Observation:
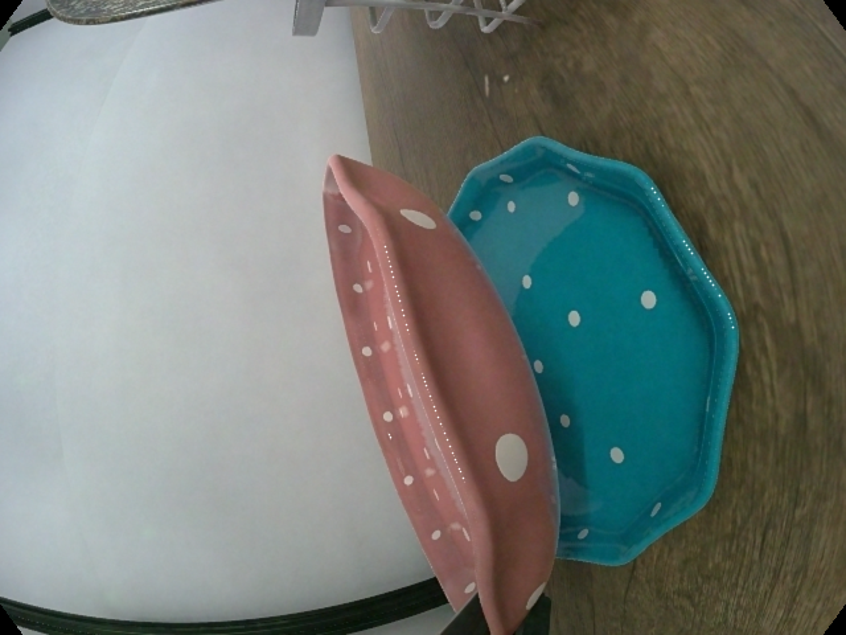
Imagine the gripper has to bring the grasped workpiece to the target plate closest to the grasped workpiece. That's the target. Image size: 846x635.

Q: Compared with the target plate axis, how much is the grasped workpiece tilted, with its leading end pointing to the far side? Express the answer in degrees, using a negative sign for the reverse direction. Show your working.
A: Leading end at [435, 395]
20 mm back along its center line: [391, 410]
If it were straight, that would be at [391, 404]
The difference has a component of 1.9 px to the far side
At about 0.63 px/mm, that's 1.9 / 0.63 = 3.0 mm
Its back end leans asin(3.0 / 20) = 9° that way, so its leading end points to the near side
So: -9
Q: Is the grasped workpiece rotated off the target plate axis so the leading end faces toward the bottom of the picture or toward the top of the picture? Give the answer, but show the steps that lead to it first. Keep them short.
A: Leading end at [435, 395]
20 mm back along its center line: [391, 410]
If it were straight, that would be at [391, 404]
The difference has a component of 5.5 px toward the bottom of the picture
At about 2.41 px/mm, that's 5.5 / 2.41 = 2.3 mm
Its back end leans asin(2.3 / 20) = 7° that way, so its leading end points toward the top of the picture
So: Up
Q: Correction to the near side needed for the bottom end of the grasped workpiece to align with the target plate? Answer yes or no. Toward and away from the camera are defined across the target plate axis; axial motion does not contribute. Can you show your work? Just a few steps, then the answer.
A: Leading end at [435, 395], target plate at [517, 365]
Gap along the axis ≈ 39.2 mm
Pushed straight in, it lands at [509, 378]
Its miss has a component of 10.2 px to the far side
Scale that way ≈ 1.23 px/mm
Offset = 10.2 / 1.23 = 8.3 mm
So: Yes
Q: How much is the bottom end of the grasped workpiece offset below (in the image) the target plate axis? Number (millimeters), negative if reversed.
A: 4.9
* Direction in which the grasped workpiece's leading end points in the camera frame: [0.93, -0.26, 0.27]
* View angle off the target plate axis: 54°
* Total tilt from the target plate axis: 11°
